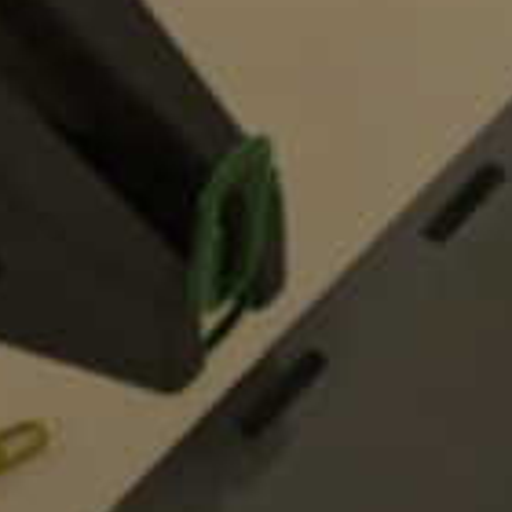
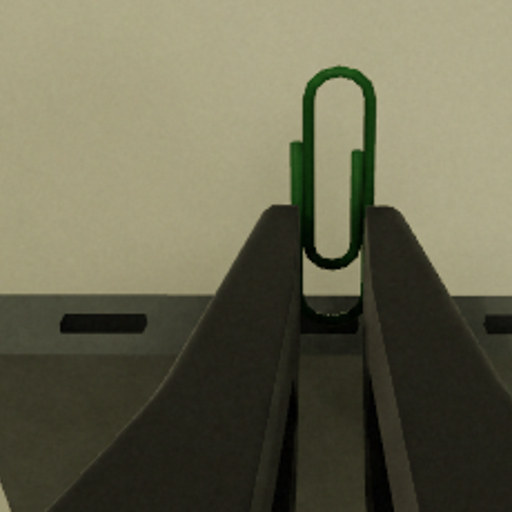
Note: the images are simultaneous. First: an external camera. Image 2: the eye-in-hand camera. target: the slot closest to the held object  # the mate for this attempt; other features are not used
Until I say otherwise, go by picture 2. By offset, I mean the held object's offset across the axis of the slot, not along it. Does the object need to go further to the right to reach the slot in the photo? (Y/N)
N

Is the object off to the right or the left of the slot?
It's off to the right.

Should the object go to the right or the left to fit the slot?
It should go to the left.

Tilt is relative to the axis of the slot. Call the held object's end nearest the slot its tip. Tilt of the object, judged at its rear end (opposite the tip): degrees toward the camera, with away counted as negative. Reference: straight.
-18°

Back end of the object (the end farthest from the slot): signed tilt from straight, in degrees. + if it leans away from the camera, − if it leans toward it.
18°

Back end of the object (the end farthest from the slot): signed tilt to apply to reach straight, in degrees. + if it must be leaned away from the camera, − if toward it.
-18°

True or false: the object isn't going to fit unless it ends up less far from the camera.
False

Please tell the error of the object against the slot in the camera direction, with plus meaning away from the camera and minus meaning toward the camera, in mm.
-3.9 mm
